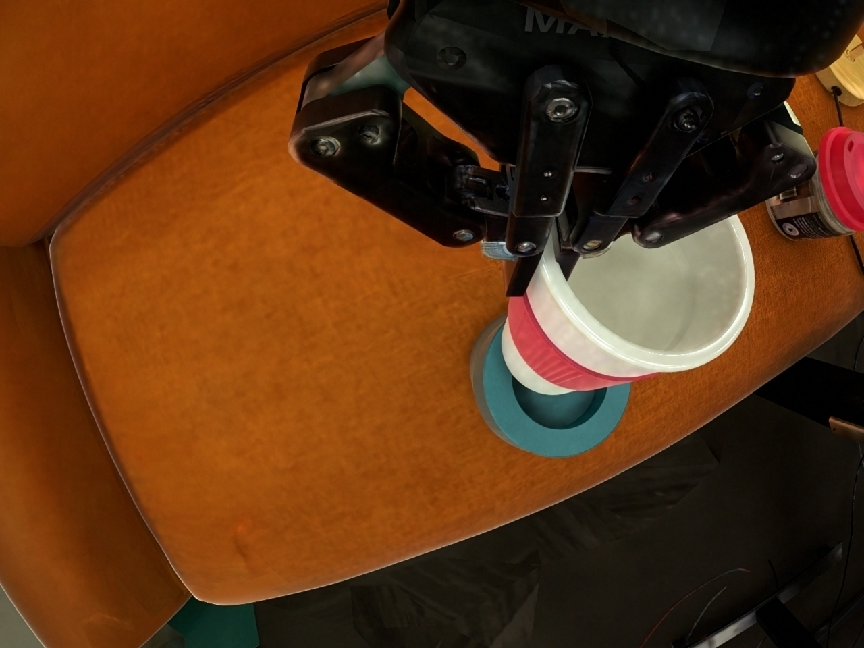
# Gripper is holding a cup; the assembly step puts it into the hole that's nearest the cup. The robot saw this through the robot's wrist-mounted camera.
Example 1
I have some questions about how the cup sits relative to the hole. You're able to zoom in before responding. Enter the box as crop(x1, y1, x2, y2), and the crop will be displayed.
crop(370, 180, 730, 540)
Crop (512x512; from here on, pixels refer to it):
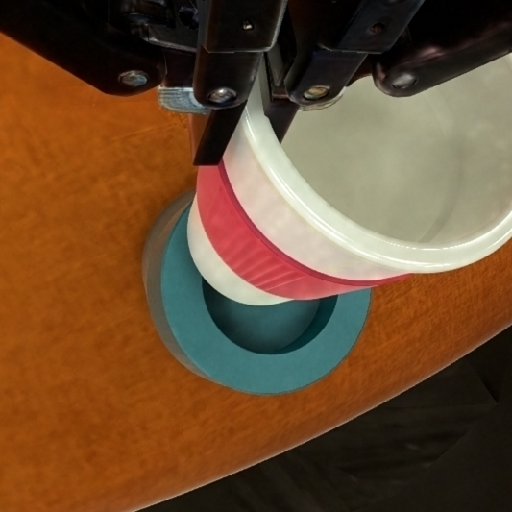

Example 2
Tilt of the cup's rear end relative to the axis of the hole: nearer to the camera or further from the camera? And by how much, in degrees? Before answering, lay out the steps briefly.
Leading end at (258, 233)
50 mm back along its center line: (287, 204)
If it were straight, that would be at (298, 216)
The difference has a component of 6.0 px nearer to the camera
At about 2.26 px/mm, that's 6.0 / 2.26 = 2.7 mm
Its rear end leans asin(2.7 / 50) = 3° that way, so its leading end points further from the camera
So: Nearer, 3 degrees

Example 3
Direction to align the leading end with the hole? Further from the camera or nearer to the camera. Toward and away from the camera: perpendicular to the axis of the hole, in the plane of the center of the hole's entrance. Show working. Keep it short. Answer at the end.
Leading end at (258, 233), hole at (273, 280)
Gap along the axis ≈ 6.6 mm
Pushed straight in, it lands at (253, 235)
Its miss has a component of 6.4 px nearer to the camera
Scale that way ≈ 1.93 px/mm
Offset = 6.4 / 1.93 = 3.3 mm
So: Further

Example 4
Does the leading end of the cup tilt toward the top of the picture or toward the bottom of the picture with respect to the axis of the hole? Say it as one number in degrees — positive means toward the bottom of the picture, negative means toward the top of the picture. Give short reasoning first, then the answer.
Leading end at (258, 233)
50 mm back along its center line: (287, 204)
If it were straight, that would be at (298, 216)
The difference has a component of 14.0 px toward the top of the picture
At about 2.51 px/mm, that's 14.0 / 2.51 = 5.6 mm
Its rear end leans asin(5.6 / 50) = 6° that way, so its leading end points toward the bottom of the picture
So: 6

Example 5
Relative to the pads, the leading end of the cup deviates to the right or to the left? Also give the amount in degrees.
Left, 2 degrees

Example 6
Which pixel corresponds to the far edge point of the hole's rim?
(336, 260)

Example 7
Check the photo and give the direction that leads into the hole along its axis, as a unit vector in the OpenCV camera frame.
[-0.07, 0.18, 0.98]

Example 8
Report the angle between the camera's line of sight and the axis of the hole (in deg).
21 degrees

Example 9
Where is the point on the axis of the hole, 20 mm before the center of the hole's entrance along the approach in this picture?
(288, 277)
